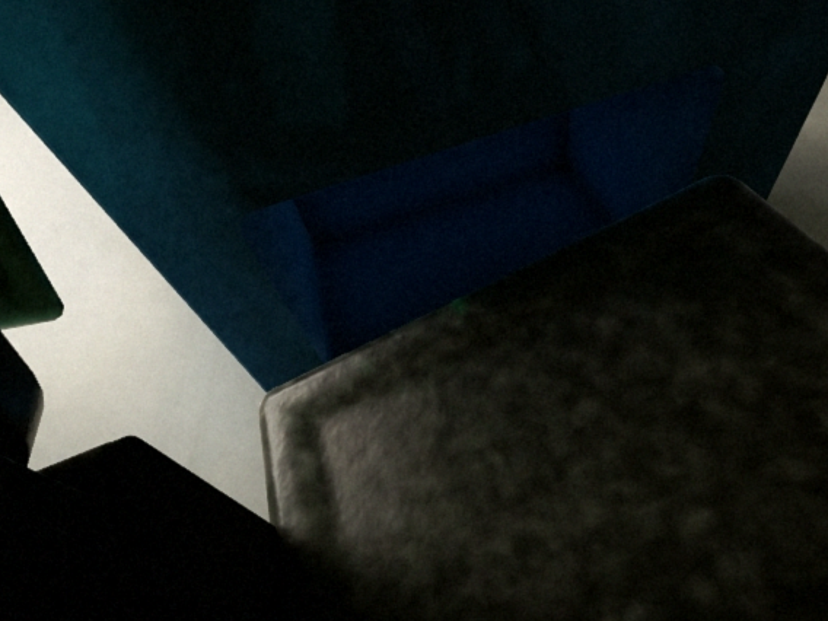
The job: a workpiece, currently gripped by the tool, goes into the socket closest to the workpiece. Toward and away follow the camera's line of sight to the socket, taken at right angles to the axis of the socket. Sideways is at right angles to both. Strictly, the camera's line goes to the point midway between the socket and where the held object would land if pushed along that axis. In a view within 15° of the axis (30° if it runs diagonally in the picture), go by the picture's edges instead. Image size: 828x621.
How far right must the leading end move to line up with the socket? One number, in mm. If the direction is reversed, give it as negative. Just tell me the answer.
3
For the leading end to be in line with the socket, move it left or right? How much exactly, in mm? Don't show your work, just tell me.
right, 3 mm
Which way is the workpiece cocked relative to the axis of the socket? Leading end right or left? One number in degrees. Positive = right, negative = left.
-3
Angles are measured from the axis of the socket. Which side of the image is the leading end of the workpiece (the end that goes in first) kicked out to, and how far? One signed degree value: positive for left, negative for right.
3°
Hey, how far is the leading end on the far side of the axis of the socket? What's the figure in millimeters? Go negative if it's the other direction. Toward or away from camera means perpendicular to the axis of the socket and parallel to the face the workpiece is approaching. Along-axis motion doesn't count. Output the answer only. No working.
5
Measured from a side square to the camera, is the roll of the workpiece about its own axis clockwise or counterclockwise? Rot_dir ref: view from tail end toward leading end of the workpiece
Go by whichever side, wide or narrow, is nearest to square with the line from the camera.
clockwise
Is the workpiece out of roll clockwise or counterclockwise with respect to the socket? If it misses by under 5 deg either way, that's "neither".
counterclockwise
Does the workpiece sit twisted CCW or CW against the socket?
It sits twisted 10° CCW.
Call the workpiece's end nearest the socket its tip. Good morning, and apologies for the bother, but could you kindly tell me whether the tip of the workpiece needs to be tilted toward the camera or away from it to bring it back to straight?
Away
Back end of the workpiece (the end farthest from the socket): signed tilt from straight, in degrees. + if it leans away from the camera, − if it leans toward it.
2°
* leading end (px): [503, 355]
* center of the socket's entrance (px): [488, 256]
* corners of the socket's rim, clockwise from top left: [231, 218], [731, 58], [659, 281], [334, 381]
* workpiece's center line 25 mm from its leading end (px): [620, 582]
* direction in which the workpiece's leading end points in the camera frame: [-0.27, -0.73, 0.62]
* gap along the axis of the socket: 11 mm
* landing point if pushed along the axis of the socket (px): [474, 288]
